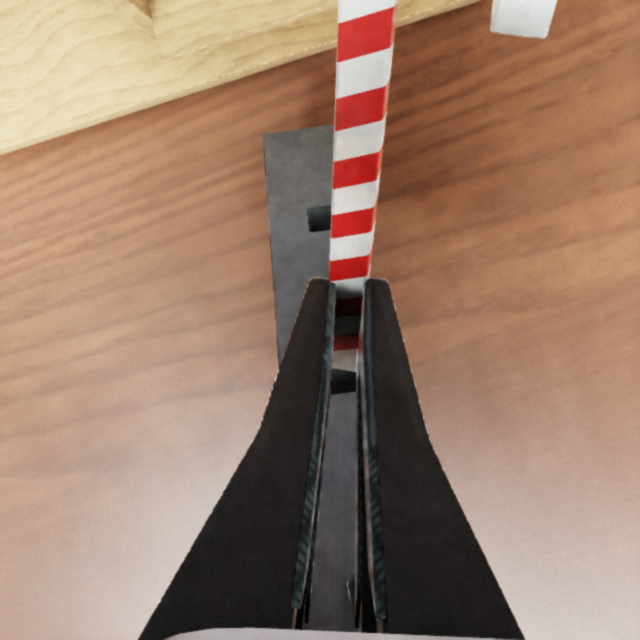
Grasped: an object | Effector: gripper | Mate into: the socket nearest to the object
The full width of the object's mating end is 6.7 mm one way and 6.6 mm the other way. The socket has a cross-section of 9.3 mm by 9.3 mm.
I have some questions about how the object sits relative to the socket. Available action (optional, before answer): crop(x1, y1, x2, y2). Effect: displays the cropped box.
crop(120, 200, 420, 500)
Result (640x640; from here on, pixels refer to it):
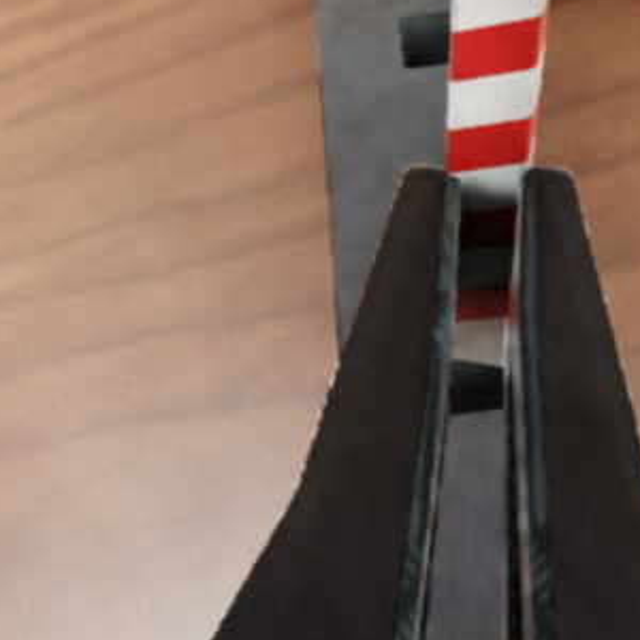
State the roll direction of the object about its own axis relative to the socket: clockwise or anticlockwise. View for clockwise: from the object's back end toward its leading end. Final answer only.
clockwise
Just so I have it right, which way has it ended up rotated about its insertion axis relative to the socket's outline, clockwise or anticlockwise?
Clockwise
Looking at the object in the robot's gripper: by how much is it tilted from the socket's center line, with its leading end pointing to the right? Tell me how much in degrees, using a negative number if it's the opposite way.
-6
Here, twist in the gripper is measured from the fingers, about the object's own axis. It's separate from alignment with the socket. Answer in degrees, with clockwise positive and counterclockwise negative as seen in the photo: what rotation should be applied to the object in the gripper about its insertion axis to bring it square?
-8°
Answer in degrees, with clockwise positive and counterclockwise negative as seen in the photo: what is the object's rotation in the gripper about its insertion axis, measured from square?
+8°
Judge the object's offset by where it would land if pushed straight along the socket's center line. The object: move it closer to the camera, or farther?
Farther
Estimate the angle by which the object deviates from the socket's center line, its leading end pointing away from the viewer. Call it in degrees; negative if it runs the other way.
-1
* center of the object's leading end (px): (478, 336)
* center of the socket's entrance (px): (478, 375)
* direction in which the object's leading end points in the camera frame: [-0.01, 0.59, 0.81]
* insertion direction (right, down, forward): [0.09, 0.57, 0.82]
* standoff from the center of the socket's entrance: 23.9 mm
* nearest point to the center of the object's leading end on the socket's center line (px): (464, 254)
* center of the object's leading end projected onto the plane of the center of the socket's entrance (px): (491, 451)
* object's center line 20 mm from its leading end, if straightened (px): (464, 214)
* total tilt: 6°
